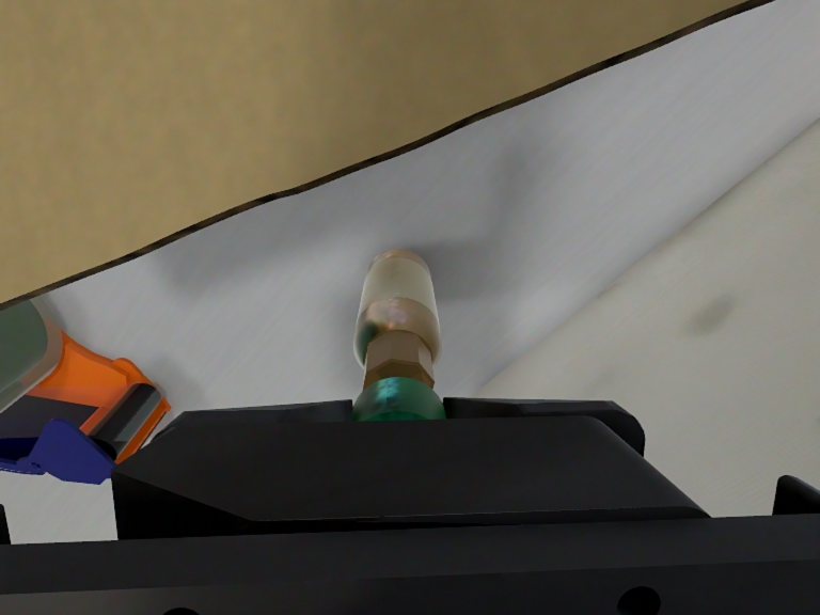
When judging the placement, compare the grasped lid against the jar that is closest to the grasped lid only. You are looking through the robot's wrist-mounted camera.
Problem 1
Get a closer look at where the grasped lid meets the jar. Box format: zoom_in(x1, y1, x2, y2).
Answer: zoom_in(310, 320, 470, 480)
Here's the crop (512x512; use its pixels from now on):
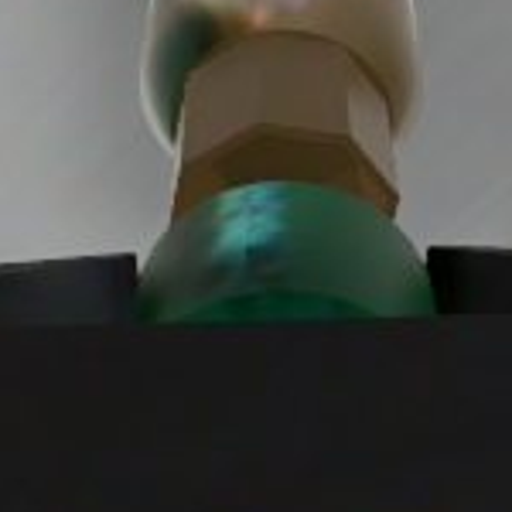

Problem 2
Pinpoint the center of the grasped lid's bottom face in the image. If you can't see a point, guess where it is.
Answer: (284, 313)

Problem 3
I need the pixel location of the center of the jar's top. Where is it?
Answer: (282, 218)

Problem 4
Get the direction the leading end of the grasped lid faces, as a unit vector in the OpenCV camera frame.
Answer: [-0.04, -0.29, 0.95]

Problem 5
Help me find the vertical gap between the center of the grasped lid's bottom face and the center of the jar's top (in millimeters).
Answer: 11.5

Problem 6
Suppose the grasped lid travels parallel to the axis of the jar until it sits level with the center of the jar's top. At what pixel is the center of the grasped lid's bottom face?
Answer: (283, 243)

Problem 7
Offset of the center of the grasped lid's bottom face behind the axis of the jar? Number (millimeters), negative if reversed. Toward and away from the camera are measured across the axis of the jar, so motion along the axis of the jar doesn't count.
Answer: 3.6

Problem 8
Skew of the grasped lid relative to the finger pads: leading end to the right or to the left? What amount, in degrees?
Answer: Hard to tell from this view: probably between 27 deg left and 59 deg right. A closer look or another angle would help.

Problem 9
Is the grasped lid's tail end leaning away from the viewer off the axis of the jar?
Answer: No

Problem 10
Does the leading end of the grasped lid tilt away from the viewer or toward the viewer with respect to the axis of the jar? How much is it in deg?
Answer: 10 deg away
